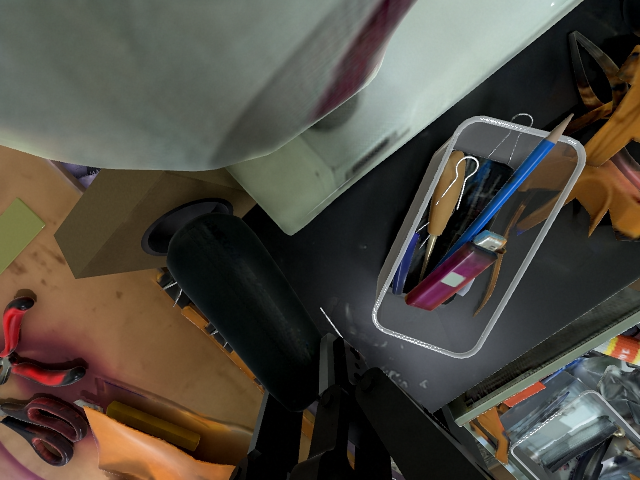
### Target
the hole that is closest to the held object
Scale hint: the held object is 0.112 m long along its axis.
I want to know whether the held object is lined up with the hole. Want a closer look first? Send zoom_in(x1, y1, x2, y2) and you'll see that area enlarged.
zoom_in(80, 80, 410, 410)
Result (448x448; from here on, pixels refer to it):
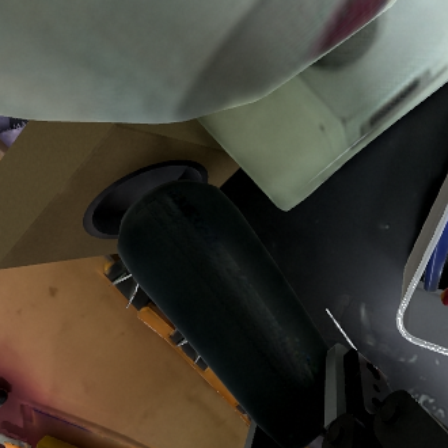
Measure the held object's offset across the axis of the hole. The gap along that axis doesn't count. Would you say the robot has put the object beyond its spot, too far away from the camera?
No
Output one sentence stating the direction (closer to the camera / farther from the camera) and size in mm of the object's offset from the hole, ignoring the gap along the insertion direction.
The object is 8.0 mm closer to the camera.
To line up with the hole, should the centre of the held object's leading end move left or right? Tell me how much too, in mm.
2.7 mm left
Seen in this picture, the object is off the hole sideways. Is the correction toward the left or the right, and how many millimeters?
Toward the left, 2.7 mm
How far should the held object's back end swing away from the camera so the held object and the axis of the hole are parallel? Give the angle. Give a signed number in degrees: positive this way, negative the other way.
7
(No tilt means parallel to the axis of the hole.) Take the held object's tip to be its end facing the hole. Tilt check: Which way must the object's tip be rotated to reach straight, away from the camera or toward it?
The tip must be rotated 7° toward the camera.
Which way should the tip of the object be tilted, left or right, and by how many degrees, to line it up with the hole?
Right, 4 degrees
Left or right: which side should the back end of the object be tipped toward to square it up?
Left
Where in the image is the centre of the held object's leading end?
(165, 211)
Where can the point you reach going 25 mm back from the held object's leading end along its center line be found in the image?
(194, 251)
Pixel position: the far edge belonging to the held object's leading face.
(177, 230)
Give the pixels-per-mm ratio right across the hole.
2.2
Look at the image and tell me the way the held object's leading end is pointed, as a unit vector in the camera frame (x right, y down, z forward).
[-0.65, -0.70, 0.29]
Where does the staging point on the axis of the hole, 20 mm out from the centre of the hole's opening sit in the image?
(172, 234)
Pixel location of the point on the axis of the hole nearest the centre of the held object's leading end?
(163, 220)
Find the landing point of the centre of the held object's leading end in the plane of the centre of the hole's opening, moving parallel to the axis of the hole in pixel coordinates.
(152, 192)
